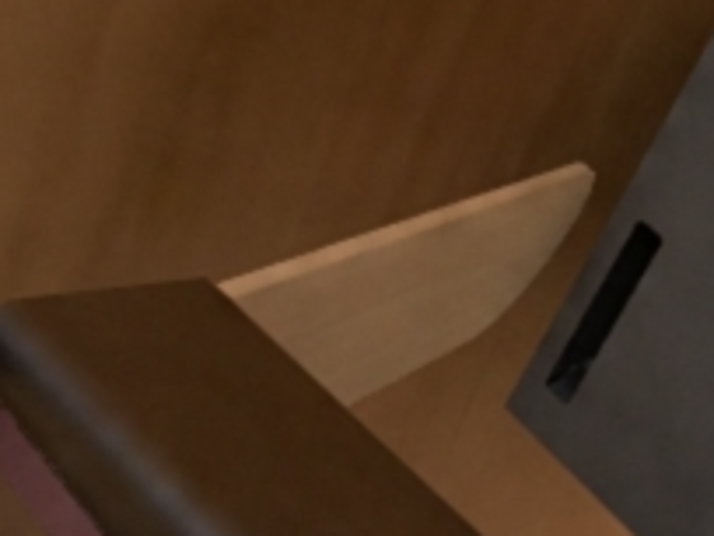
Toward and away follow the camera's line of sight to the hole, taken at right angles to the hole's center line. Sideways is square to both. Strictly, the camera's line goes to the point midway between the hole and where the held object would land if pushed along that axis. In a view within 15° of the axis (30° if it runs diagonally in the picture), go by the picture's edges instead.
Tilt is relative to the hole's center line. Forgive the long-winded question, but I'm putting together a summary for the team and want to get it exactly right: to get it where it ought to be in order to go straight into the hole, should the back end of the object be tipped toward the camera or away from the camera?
Away

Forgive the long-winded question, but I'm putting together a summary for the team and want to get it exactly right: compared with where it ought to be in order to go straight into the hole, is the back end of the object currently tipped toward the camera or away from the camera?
Toward

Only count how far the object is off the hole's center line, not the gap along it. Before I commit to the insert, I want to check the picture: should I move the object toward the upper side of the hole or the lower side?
Move it toward the lower side in the picture.
